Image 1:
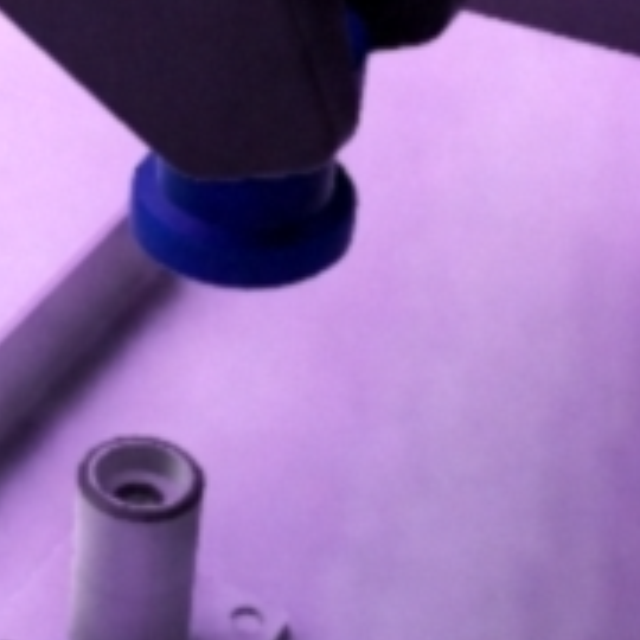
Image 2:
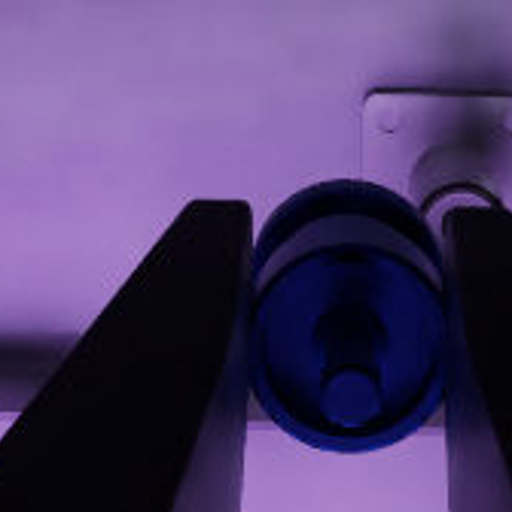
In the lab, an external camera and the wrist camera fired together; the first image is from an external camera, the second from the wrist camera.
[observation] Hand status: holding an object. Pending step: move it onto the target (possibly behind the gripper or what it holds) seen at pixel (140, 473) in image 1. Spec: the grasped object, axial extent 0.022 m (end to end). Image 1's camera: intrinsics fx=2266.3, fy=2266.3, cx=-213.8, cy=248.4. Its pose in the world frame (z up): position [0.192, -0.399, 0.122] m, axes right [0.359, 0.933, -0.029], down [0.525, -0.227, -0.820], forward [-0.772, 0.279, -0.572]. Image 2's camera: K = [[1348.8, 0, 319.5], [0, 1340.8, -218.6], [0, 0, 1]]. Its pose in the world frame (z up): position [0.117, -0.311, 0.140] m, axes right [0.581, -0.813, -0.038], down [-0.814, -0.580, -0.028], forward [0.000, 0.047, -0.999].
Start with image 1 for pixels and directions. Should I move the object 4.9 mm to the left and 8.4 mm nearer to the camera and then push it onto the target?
Yes. It's already straight, so go ahead.
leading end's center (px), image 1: [239, 227]
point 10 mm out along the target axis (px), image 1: [150, 353]
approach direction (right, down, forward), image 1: [0.03, 0.82, 0.57]
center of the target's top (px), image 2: [462, 233]
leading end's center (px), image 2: [346, 272]
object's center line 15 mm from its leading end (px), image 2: [350, 350]
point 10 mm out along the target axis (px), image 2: [471, 272]
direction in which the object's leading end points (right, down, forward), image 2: [0.01, 0.03, 1.00]
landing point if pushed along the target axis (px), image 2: [350, 215]
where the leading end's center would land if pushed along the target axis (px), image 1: [221, 402]
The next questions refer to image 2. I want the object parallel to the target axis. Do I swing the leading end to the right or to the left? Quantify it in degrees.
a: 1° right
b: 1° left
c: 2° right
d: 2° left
c
